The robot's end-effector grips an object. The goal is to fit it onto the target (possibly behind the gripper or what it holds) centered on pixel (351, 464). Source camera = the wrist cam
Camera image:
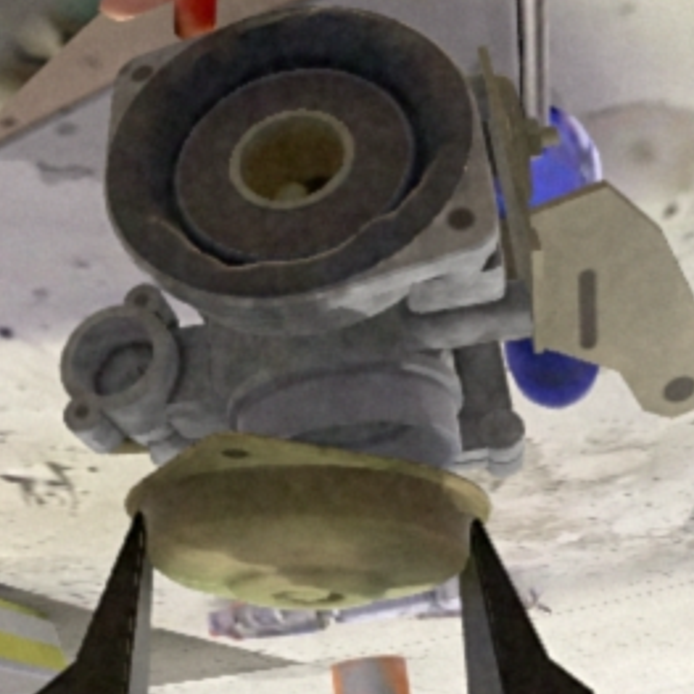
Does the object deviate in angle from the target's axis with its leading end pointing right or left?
right
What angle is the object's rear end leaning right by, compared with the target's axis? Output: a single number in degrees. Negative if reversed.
-6
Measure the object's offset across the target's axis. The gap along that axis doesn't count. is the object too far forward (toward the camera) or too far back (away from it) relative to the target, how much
too far forward, 7 mm
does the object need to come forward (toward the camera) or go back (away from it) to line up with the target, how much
back, 7 mm
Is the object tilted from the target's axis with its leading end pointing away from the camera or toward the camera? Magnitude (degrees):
toward, 1°
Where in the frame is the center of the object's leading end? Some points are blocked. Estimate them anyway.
(308, 514)
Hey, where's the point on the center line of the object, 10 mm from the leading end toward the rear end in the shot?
(307, 582)
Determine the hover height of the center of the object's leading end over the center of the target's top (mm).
10 mm
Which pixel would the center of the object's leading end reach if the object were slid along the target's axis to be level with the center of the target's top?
(302, 453)
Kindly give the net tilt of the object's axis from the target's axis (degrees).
6°
